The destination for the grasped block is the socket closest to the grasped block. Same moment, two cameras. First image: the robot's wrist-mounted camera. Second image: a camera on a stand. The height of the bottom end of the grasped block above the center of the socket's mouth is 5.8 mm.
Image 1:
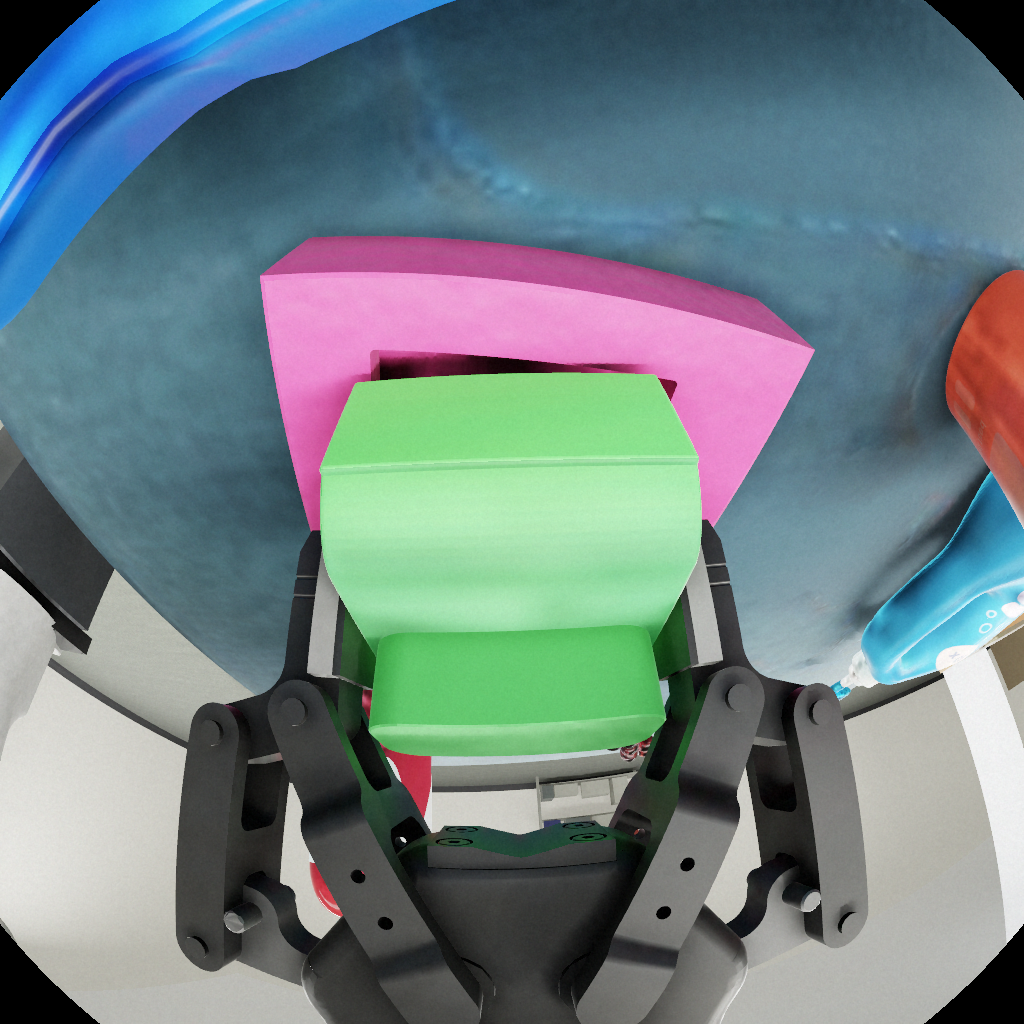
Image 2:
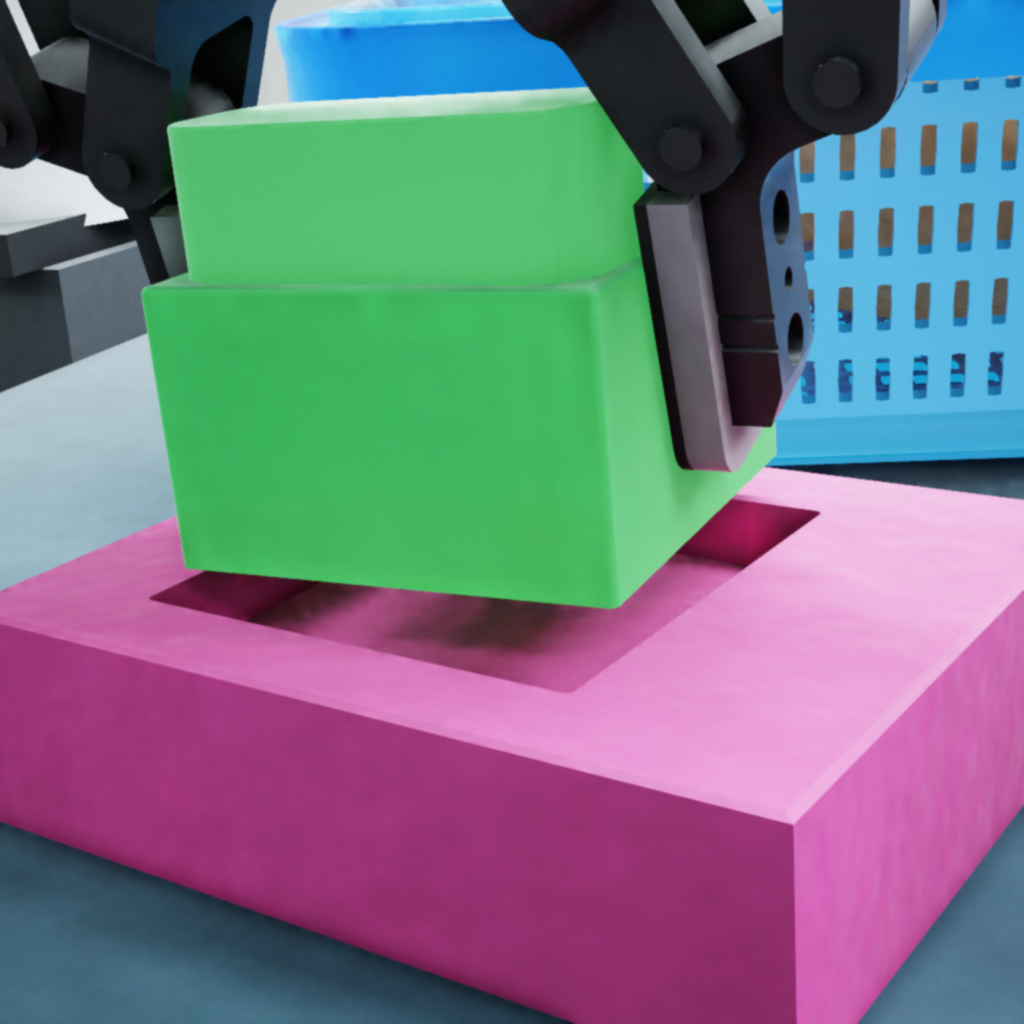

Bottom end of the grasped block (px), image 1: x=508, y=486
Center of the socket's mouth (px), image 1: x=510, y=478
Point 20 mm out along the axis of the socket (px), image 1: x=515, y=539
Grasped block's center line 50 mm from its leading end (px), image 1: x=516, y=687
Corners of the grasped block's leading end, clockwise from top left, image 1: x=353, y=382, x=658, y=374, x=614, y=558, x=405, y=564
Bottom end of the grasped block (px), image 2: x=495, y=507
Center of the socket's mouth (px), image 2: x=494, y=554
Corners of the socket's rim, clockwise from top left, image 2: x=145, y=599, x=443, y=458, x=823, y=511, x=569, y=694
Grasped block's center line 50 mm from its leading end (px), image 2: x=460, y=144
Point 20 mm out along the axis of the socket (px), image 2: x=484, y=415
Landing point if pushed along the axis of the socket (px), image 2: x=498, y=546
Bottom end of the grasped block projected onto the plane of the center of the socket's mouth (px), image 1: x=507, y=470

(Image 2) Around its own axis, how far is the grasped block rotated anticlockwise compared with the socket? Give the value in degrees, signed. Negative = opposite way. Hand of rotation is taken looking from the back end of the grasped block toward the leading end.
9

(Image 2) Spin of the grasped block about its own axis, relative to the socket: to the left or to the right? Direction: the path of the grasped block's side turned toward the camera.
Right

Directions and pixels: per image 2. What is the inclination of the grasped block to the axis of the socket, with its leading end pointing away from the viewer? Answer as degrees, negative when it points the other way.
-1

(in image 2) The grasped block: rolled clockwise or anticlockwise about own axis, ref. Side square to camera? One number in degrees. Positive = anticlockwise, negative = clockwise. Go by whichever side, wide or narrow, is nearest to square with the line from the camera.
-28

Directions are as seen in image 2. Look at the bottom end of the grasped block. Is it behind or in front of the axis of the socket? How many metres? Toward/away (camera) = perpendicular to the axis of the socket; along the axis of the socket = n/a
Behind, 0.0029 m

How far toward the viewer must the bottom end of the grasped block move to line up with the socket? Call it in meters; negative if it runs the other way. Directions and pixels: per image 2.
0.0029

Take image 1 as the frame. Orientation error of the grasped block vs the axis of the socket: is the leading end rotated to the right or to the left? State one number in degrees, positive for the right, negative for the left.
1
